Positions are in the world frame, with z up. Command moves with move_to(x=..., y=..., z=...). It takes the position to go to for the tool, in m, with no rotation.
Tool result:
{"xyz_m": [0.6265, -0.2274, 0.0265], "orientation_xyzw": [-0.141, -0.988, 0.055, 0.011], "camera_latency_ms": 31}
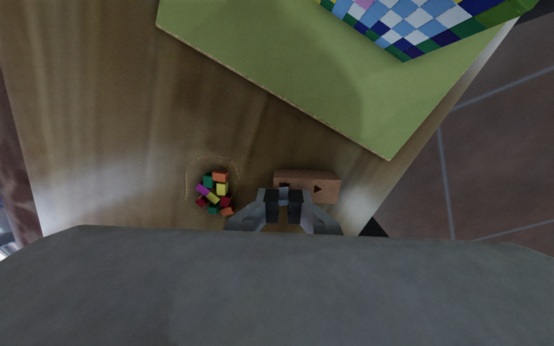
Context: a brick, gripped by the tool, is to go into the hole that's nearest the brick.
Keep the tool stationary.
move_to(x=0.6265, y=-0.2274, z=0.0265)
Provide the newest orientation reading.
[-0.141, -0.988, 0.055, 0.011]
